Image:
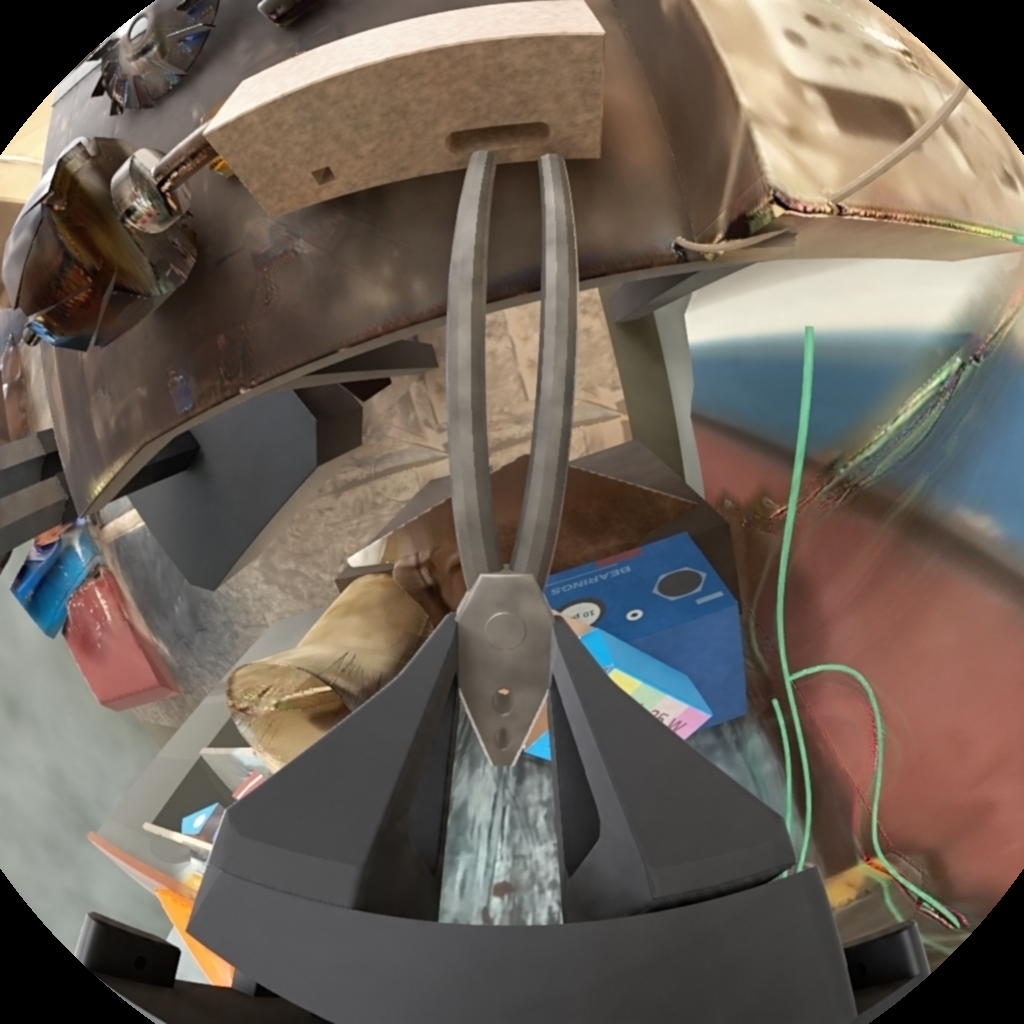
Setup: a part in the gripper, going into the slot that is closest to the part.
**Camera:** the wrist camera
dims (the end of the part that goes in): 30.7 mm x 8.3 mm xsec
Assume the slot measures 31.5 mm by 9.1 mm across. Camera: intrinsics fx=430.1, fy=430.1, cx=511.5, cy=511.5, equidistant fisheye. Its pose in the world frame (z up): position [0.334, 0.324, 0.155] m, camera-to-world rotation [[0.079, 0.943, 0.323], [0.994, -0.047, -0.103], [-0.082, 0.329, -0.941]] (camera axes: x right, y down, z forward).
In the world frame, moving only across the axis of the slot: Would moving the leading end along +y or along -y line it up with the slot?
-y

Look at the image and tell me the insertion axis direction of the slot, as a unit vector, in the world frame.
[-0.90, 0.00, -0.45]

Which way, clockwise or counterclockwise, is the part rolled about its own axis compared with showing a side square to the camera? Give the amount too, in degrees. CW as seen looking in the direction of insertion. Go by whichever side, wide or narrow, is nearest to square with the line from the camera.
Clockwise, 1.5 degrees

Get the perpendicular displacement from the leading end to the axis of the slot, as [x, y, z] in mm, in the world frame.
[-0.2, -4.9, 0.4]

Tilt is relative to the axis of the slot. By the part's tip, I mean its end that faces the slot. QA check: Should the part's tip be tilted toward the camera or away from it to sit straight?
The tip should be tilted 14.6° away from the camera.

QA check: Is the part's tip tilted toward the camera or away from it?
The tip is tilted 14.6° toward the camera.

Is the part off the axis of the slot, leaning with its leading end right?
Yes

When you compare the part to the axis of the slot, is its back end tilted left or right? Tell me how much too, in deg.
Left, 4.1 degrees

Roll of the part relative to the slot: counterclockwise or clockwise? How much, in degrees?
Clockwise, 8.1 degrees

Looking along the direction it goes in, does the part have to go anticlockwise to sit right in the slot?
Yes
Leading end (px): x=517, y=157
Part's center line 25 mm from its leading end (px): x=515, y=229
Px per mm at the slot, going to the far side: 2.6
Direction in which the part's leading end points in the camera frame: [0.03, -0.99, -0.13]
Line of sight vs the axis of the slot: 32.7 degrees

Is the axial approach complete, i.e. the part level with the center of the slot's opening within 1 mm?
No
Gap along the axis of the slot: 11.4 mm
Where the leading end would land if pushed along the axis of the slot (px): x=516, y=137
